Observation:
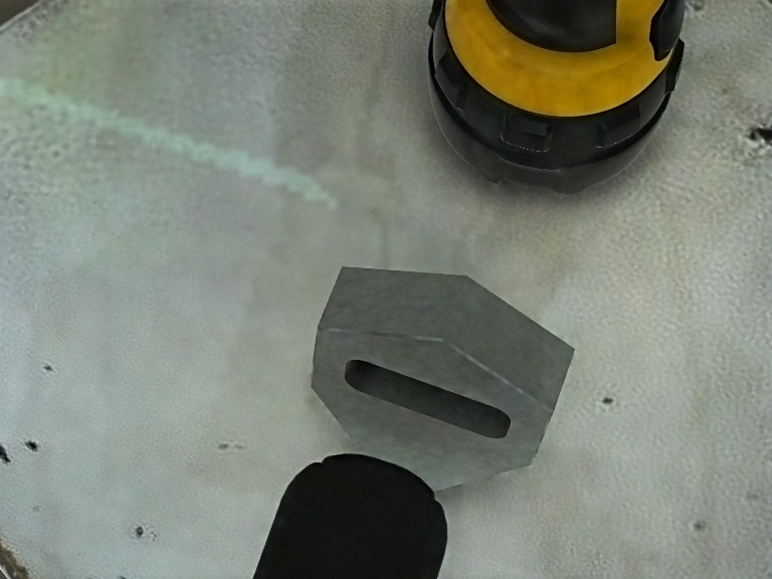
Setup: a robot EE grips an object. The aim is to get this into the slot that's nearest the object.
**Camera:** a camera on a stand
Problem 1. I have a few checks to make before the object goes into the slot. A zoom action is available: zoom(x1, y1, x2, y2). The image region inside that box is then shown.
zoom(190, 169, 600, 579)
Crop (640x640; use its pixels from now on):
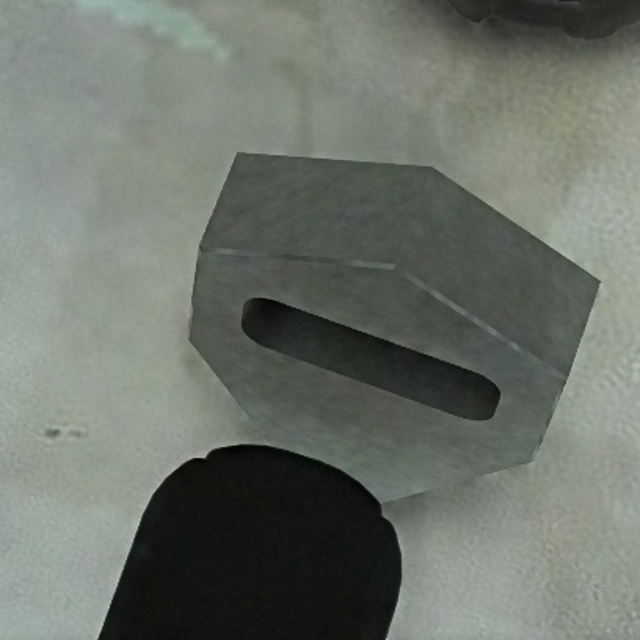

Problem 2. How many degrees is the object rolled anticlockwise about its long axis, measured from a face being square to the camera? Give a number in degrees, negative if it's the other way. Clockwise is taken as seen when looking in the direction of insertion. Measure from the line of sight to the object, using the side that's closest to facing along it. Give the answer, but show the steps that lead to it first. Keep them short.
Across its leading end, its midline runs from (240, 445) to (361, 484)
Square to the camera, that would run from (240, 444) to (361, 485)
So it's rolled about 2° anticlockwise
So: 2

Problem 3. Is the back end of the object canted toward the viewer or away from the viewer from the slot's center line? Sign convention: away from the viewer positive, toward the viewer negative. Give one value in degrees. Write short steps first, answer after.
Leading end at (301, 464)
20 mm back along its center line: (260, 585)
If it were straight, that would be at (255, 586)
The difference has a component of 2.9 px toward the viewer
At about 2.36 px/mm, that's 2.9 / 2.36 = 1.2 mm
Its back end leans asin(1.2 / 20) = 3° that way, so its leading end points away from the viewer
So: -3

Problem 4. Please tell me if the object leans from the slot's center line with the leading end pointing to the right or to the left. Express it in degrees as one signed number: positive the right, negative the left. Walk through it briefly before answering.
Leading end at (301, 464)
20 mm back along its center line: (260, 585)
If it were straight, that would be at (255, 586)
The difference has a component of 4.9 px to the right
At about 6.98 px/mm, that's 4.9 / 6.98 = 0.7 mm
Its back end leans asin(0.7 / 20) = 2° that way, so its leading end points to the left
So: -2

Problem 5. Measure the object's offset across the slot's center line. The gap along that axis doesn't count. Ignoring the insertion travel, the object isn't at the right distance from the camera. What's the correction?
Bring it closer to the camera.

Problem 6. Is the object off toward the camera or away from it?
away
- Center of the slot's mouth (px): (369, 359)
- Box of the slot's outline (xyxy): [238, 290, 505, 427]
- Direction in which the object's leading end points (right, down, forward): [0.29, -0.82, 0.50]
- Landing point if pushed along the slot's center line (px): (340, 360)
